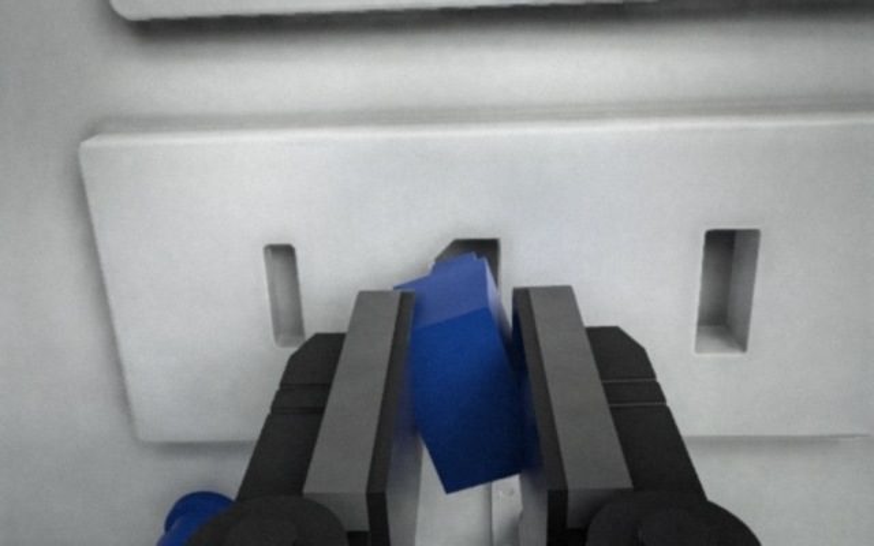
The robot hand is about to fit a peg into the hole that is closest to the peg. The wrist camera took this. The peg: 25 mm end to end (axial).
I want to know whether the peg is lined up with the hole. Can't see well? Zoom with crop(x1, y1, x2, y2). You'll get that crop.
crop(360, 220, 610, 470)
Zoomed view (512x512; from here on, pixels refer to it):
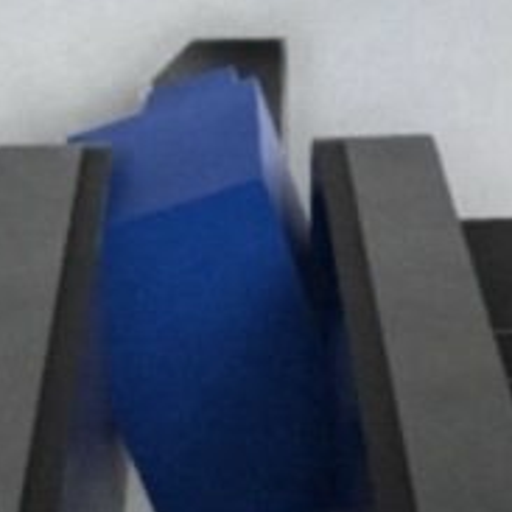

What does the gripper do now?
It's lined up and straight, so guide it straight in.
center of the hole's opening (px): [215, 164]
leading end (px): [216, 190]
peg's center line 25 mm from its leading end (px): [217, 375]
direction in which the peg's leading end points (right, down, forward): [0.03, -0.36, 0.93]
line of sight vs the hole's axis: 24°
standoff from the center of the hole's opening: 5 mm
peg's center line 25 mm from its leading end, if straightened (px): [211, 381]
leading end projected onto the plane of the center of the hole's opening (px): [216, 161]
